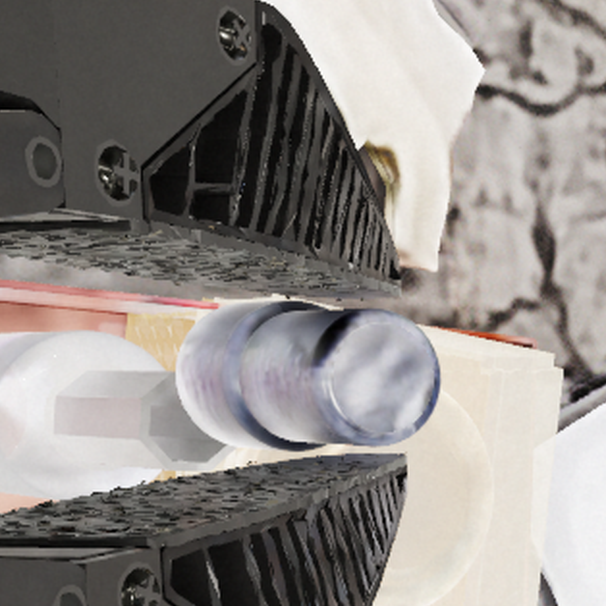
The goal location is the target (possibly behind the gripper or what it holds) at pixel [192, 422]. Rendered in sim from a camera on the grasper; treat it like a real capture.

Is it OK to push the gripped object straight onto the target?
No. Shift the gripped object 7.2 mm down in the image and 1.8 mm away from the camera. Then guide it straight on.
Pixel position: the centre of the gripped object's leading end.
(251, 375)
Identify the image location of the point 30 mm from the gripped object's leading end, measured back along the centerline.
(363, 377)
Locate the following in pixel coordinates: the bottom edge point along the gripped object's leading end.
(251, 448)
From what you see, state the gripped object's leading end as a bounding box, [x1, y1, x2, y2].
[175, 302, 321, 448]
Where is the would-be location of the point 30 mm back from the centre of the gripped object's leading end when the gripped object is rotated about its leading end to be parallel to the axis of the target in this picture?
(367, 376)
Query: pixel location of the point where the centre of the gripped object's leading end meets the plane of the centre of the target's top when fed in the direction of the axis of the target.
(179, 375)
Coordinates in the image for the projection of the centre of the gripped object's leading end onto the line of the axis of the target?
(263, 425)
